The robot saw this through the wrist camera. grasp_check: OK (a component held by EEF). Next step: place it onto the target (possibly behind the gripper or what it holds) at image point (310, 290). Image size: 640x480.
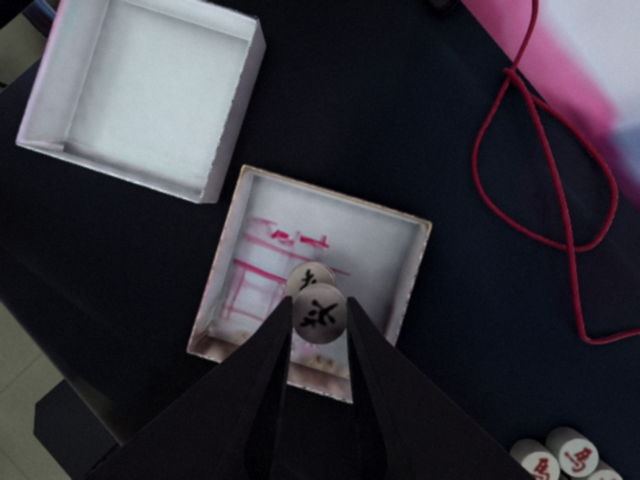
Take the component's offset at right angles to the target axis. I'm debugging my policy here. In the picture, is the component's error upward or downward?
Downward

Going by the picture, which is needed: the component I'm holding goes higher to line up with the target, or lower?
higher

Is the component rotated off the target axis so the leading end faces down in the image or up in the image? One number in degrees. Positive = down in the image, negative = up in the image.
-1

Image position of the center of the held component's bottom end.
(320, 309)

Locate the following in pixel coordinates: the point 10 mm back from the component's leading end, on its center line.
(319, 316)

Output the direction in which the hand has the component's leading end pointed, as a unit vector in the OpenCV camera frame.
[0.01, -0.02, 1.00]

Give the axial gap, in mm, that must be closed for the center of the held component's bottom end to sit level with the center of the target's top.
Can't tell exactly from nearly end-on: roughly 1 to 14 mm. A look from the side would help.

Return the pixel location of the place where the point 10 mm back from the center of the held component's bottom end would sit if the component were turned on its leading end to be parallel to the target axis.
(319, 315)

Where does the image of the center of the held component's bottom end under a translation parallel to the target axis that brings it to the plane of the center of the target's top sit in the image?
(320, 305)

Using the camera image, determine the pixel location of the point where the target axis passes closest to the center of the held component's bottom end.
(309, 292)
